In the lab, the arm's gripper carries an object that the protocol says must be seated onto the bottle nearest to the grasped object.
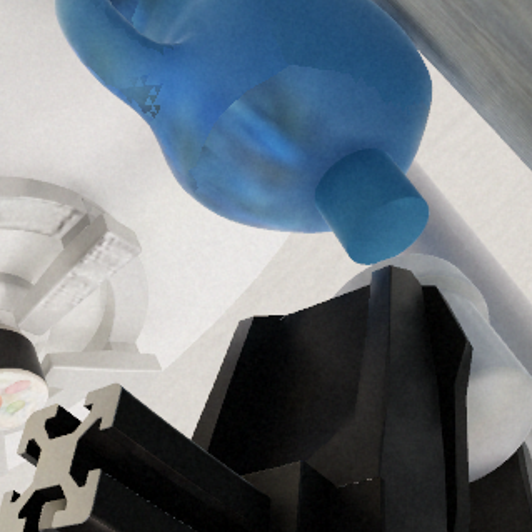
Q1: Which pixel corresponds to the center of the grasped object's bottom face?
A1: (394, 329)

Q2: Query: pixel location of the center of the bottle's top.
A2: (390, 232)

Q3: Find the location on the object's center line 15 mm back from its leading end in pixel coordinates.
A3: (442, 392)

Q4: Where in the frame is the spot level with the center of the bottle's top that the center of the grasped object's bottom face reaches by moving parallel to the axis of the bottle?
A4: (339, 247)

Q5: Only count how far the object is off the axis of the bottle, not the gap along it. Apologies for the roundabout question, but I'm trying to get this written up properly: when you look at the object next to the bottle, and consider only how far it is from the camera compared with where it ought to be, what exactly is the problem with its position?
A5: It's too close to the camera

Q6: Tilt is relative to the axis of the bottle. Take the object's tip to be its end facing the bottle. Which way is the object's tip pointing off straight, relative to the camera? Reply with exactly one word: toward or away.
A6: away

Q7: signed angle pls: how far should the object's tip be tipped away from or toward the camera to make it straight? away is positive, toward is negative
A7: -20.5°

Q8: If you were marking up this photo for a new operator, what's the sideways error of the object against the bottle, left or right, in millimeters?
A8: Left, 8.0 mm

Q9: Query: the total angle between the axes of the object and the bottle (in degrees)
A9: 20.6
